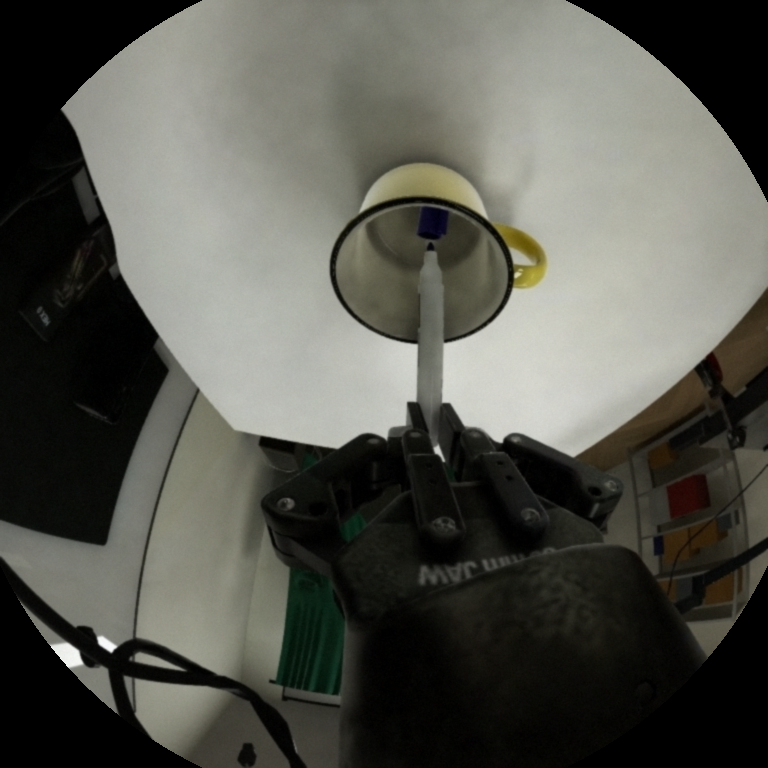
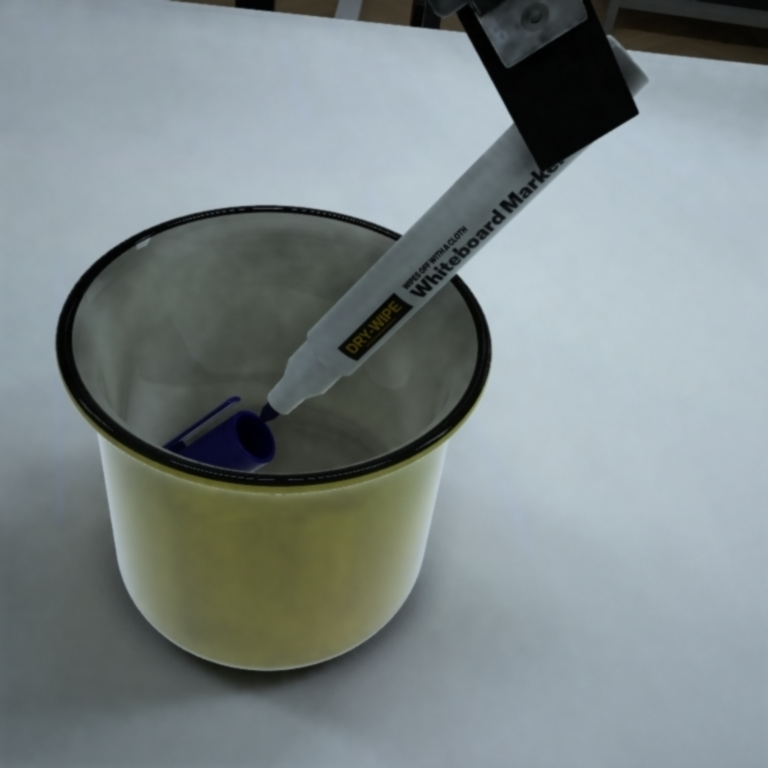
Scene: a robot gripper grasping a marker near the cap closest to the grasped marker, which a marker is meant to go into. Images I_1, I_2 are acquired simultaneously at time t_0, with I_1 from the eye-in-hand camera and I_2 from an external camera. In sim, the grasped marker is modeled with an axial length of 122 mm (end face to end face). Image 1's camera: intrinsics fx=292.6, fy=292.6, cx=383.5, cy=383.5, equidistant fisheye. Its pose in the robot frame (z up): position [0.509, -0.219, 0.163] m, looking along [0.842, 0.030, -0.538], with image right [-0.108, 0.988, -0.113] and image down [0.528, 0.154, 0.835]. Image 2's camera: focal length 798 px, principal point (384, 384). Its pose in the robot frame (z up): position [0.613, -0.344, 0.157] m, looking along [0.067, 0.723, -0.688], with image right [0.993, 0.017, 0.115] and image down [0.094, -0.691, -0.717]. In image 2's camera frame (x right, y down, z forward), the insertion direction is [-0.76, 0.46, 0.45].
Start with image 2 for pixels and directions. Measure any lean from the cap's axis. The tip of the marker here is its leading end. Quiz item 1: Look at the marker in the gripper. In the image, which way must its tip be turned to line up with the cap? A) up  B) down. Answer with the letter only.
A
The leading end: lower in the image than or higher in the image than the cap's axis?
higher
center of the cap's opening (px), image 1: (429, 235)
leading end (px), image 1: (430, 242)
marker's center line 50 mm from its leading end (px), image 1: (430, 321)
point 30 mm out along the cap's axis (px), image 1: (422, 281)
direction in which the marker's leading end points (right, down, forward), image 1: [0.02, -1.00, -0.06]
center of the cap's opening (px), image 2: (254, 436)
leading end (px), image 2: (261, 420)
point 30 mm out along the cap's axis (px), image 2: (338, 384)
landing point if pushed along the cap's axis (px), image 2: (249, 428)
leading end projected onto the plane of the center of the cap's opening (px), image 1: (431, 235)
